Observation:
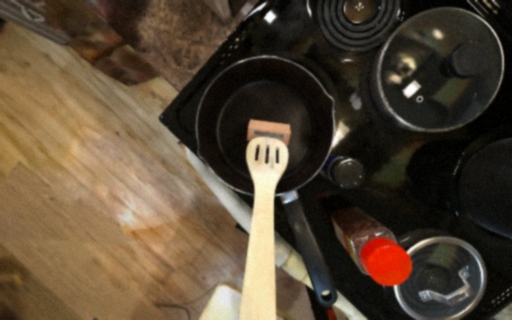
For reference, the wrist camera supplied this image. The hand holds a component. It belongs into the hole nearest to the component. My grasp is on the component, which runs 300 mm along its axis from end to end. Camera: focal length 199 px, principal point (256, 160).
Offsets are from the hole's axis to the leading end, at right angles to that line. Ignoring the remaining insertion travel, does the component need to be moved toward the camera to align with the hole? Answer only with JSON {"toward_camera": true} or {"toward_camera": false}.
{"toward_camera": true}
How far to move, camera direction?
4.7 mm toward the camera.
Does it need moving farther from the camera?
No.
